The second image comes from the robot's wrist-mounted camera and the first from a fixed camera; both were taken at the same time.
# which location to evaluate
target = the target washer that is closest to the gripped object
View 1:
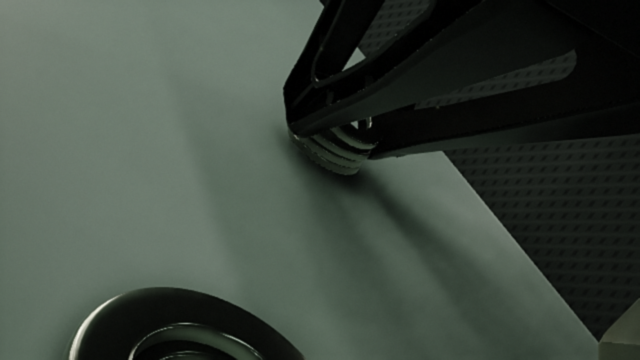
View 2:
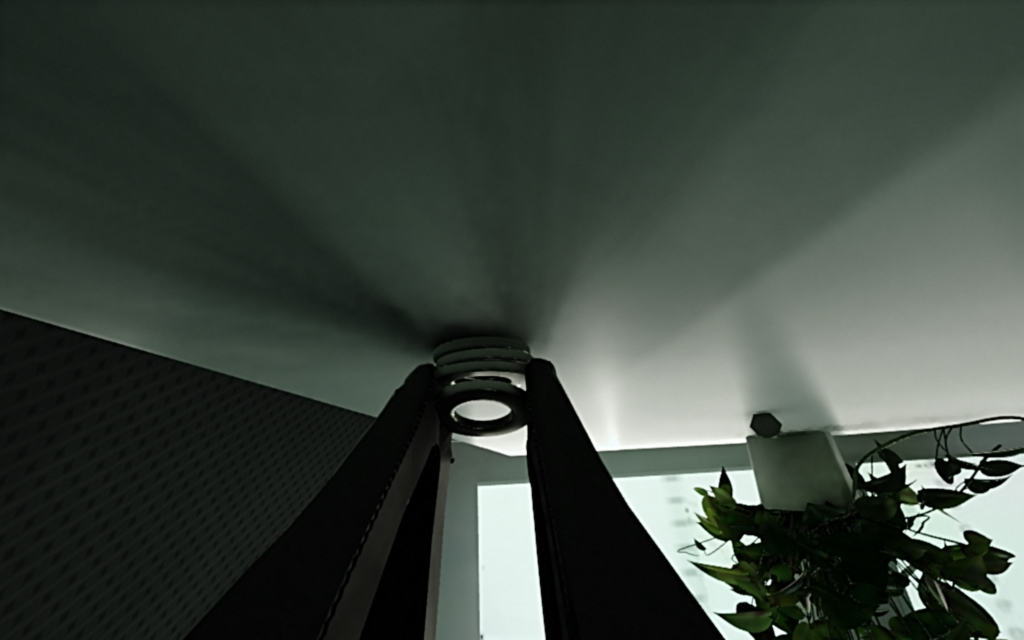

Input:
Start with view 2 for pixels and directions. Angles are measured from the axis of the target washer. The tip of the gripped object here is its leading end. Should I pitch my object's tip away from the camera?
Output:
No.
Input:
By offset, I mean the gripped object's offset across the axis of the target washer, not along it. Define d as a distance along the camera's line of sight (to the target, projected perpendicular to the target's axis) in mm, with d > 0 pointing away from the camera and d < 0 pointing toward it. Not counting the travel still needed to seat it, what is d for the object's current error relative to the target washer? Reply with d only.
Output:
-1
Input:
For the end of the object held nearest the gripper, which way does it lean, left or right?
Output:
left
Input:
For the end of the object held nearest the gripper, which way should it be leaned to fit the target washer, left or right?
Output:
right
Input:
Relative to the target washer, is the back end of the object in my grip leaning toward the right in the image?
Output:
No
